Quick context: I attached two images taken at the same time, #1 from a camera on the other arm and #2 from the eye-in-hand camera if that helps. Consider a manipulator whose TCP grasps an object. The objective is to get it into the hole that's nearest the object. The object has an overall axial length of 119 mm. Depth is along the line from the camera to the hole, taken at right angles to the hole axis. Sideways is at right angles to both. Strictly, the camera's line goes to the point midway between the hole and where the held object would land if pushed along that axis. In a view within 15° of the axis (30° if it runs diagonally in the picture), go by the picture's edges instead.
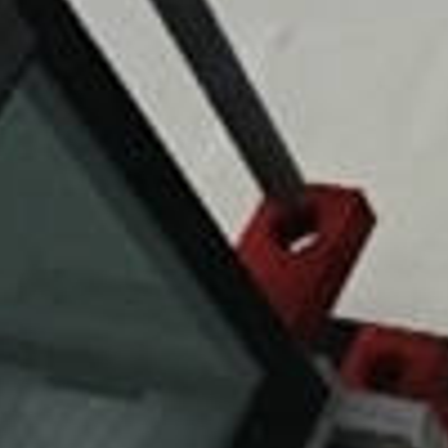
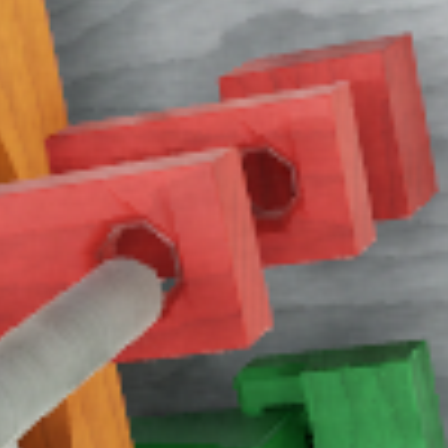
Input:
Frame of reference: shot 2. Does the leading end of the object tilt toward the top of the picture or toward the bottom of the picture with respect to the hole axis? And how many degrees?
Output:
up, 1 deg
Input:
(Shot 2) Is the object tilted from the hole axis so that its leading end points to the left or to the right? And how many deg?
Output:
left, 1 deg
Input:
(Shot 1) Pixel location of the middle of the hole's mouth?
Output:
(292, 227)
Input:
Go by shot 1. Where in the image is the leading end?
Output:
(295, 207)
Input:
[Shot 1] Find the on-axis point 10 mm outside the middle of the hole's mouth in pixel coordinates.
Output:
(270, 190)
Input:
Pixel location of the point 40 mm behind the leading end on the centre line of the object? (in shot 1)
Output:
(200, 39)
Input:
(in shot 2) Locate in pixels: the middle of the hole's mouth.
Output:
(131, 269)
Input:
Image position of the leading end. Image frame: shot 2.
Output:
(143, 281)
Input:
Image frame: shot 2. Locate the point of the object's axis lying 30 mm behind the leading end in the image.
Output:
(41, 361)
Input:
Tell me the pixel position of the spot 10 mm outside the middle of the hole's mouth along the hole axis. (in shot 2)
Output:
(98, 292)
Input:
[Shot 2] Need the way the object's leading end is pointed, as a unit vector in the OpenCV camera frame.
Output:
[0.46, -0.27, 0.85]
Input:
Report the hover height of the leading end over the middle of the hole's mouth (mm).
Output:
3 mm
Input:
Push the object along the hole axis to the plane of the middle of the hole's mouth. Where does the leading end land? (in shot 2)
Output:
(153, 274)
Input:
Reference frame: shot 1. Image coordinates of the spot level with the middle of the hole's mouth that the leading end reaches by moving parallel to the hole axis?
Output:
(301, 218)
